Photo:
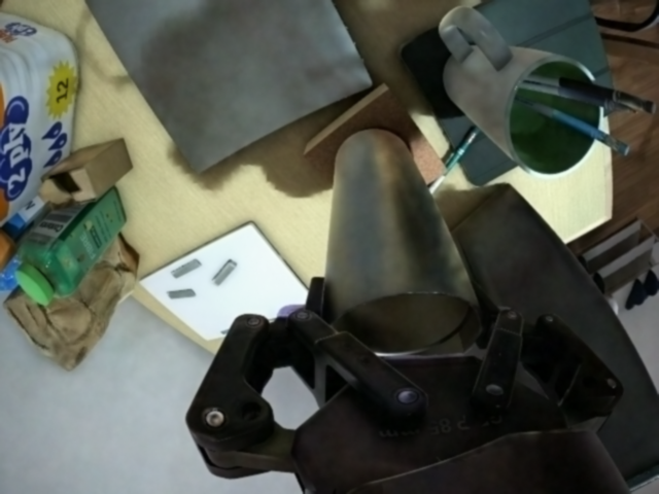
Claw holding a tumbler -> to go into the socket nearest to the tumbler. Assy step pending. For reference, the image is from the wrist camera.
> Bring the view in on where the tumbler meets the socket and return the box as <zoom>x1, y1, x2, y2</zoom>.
<zoom>210, 80, 570, 440</zoom>
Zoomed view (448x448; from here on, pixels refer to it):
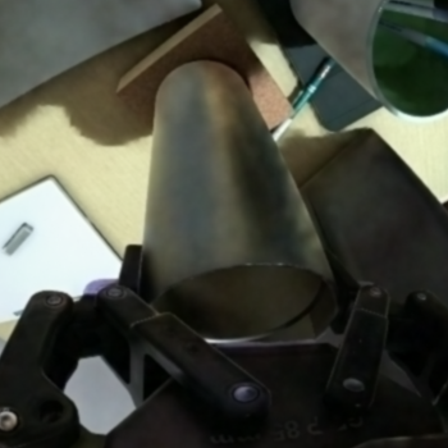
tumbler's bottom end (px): x=202, y=103
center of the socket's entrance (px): x=208, y=100
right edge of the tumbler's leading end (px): x=248, y=95
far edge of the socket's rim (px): x=216, y=138
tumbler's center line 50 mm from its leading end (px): x=209, y=136
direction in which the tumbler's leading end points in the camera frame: [0.04, -0.66, 0.75]

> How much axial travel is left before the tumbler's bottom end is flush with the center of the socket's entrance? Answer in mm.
Unclear from this far: about 15 to 47 mm. A closer look would settle it.
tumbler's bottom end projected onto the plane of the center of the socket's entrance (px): x=200, y=93

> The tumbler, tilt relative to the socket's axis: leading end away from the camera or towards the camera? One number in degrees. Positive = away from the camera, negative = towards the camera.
-2

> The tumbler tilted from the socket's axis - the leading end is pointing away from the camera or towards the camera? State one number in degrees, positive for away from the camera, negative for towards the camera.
-2

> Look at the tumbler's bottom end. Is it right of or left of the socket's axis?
left

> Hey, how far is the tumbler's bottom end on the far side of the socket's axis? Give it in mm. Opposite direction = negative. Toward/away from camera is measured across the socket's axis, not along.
-7.5

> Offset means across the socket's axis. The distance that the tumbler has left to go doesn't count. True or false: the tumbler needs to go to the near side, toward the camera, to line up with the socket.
False
